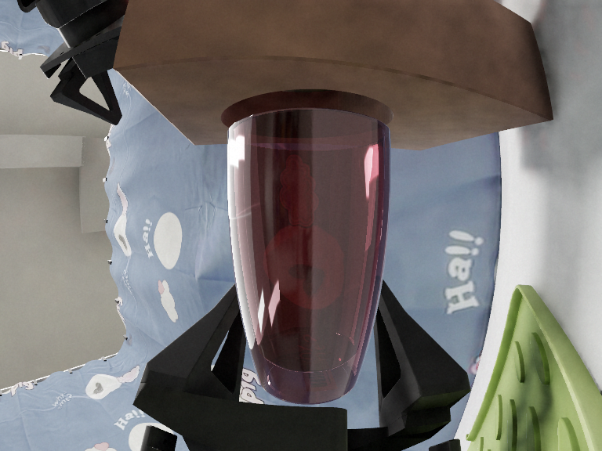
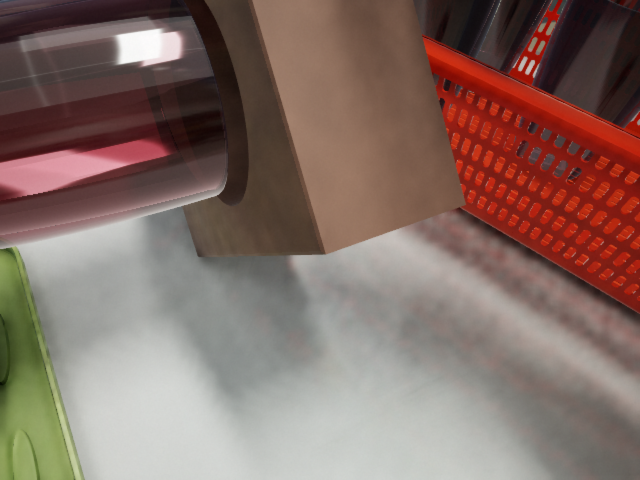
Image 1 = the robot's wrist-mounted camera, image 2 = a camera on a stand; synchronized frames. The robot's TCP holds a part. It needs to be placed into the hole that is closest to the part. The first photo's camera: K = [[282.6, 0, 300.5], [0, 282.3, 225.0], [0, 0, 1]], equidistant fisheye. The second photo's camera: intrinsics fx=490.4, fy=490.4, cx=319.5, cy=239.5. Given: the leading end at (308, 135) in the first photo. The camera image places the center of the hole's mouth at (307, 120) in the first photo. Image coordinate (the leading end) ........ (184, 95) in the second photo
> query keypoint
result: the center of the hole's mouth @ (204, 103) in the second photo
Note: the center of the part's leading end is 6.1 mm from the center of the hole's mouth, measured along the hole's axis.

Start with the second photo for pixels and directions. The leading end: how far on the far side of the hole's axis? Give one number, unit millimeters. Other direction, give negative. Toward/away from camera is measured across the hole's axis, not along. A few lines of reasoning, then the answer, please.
The second photo: leading end at (184, 95), hole at (204, 103)
The first photo: leading end at (308, 135), hole at (307, 120)
Let g be the gap along the axis, d the offset away from the second photo's camera, and s the offset downward in the second photo
s ≈ -4.0 mm
In the second photo it looks 6.6 mm out along the axis: 0.96 g + 0.28 d = 6.6
In the first photo it looks 0.7 mm across the axis (right is positive): 0.9 d + 0.43 s = 0.7
Solving: g = 6.1 mm, d = 2.7 mm
Answer: 2.7

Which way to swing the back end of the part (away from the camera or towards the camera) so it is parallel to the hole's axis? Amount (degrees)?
away, 2°

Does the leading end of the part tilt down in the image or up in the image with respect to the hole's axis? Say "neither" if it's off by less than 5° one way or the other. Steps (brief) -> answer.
Leading end at (184, 95)
50 mm back along its center line: (35, 126)
If it were straight, that would be at (33, 121)
The difference has a component of 5.0 px down in the image
At about 3.3 px/mm, that's 5.0 / 3.3 = 1.5 mm
Its back end leans asin(1.5 / 50) = 2° that way, so its leading end points up in the image
Answer: neither
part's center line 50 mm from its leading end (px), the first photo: (308, 240)
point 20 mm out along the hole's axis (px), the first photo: (307, 162)
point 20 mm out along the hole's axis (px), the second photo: (150, 113)
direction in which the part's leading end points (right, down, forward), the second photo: [0.84, -0.32, 0.44]
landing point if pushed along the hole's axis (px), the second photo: (199, 93)
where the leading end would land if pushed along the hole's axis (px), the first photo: (308, 123)
